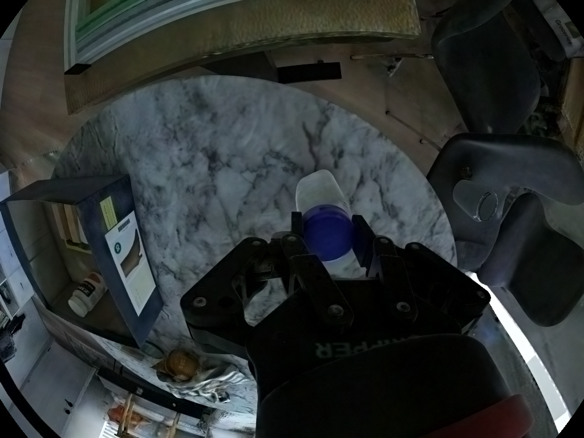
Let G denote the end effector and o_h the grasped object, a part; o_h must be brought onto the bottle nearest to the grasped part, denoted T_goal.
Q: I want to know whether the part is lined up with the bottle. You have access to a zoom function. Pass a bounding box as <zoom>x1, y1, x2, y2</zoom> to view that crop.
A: <zoom>250, 150, 390, 290</zoom>
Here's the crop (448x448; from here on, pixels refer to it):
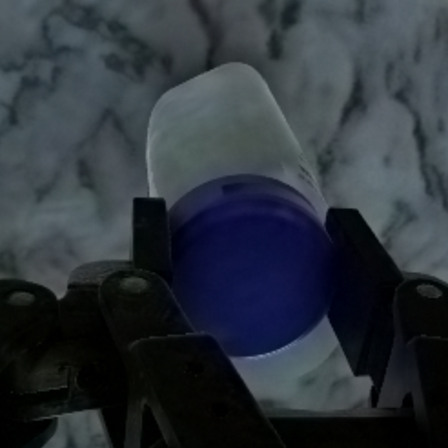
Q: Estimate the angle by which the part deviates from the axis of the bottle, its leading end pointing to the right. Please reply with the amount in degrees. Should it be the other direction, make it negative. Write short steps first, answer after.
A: Leading end at (239, 251)
10 mm back along its center line: (245, 273)
If it were straight, that would be at (244, 273)
The difference has a component of 0.5 px to the right
At about 4.56 px/mm, that's 0.5 / 4.56 = 0.1 mm
Its back end leans asin(0.1 / 10) = 1° that way, so its leading end points to the left
Answer: -1
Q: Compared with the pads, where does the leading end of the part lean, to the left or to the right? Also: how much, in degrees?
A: 1 deg right
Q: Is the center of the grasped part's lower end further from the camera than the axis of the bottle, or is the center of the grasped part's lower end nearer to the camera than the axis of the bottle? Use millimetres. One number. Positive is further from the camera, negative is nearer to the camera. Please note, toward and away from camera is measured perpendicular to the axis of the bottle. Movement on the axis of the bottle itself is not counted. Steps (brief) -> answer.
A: Leading end at (239, 251), bottle at (274, 327)
Gap along the axis ≈ 2.8 mm
Pushed straight on, it lands at (238, 245)
Its miss has a component of 88.0 px nearer to the camera
Scale that way ≈ 3.51 px/mm
Offset = 88.0 / 3.51 = 25.1 mm
Answer: -25.1
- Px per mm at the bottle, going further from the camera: 3.3
